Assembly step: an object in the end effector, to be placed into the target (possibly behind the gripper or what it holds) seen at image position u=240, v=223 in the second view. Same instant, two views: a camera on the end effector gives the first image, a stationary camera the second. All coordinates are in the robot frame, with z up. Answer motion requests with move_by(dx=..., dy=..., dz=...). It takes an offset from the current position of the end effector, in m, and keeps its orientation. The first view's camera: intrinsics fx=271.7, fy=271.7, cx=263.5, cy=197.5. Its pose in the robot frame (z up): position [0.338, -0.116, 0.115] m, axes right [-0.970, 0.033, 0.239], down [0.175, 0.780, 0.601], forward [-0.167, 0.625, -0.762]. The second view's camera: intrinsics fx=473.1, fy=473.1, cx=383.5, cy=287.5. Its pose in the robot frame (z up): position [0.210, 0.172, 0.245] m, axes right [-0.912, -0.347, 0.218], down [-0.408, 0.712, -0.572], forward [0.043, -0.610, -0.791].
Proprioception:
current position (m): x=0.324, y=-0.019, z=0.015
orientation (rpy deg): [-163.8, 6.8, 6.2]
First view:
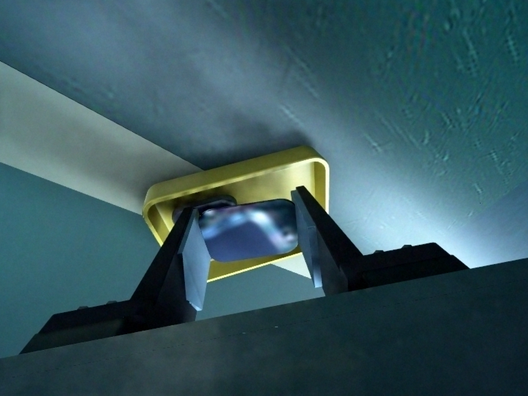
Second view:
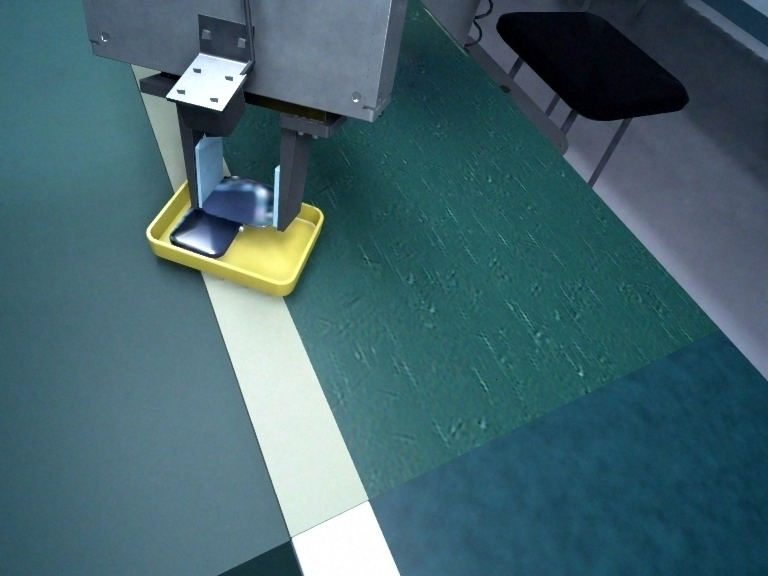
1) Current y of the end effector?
-0.019 m
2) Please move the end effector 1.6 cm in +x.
move_by(dx=0.016, dy=0.000, dz=0.000)
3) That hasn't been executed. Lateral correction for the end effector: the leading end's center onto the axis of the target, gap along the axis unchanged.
move_by(dx=-0.001, dy=0.009, dz=0.000)
